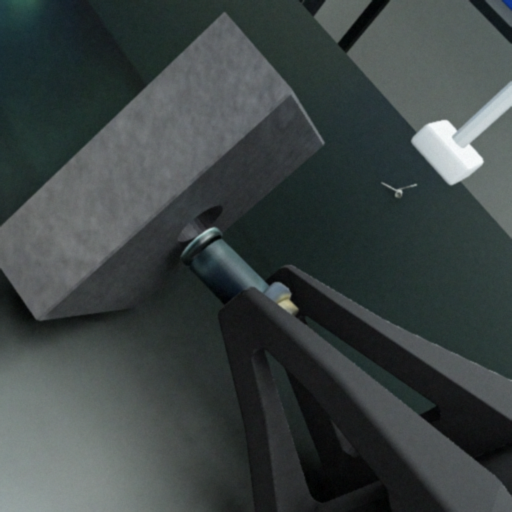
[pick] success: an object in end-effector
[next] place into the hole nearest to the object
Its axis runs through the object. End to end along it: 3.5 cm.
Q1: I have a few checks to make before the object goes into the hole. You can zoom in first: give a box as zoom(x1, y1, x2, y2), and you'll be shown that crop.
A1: zoom(110, 200, 260, 350)
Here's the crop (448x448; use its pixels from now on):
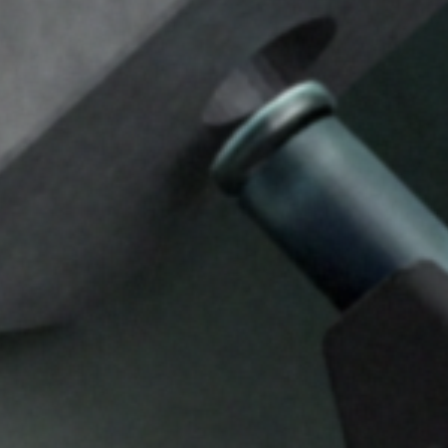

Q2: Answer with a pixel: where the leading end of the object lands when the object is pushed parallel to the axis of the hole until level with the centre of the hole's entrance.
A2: (243, 103)

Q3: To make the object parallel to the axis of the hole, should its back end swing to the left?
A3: Yes

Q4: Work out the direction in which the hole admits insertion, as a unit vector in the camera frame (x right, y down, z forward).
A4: [-0.61, -0.77, 0.18]

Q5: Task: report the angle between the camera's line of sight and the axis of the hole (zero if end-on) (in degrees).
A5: 74 degrees

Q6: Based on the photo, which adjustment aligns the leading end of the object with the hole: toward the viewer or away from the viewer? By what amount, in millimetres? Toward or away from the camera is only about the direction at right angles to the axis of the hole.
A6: Toward, 2.8 mm

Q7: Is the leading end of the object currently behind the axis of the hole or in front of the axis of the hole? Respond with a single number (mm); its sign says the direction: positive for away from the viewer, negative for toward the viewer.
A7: 2.8

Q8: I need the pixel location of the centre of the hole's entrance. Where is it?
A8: (271, 71)

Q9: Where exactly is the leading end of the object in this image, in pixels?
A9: (264, 130)

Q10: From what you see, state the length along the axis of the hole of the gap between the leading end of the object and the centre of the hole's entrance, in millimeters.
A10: 3.5 mm

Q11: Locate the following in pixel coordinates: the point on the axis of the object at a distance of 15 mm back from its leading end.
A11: (366, 241)

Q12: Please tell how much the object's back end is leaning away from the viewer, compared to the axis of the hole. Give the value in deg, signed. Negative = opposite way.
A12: 0
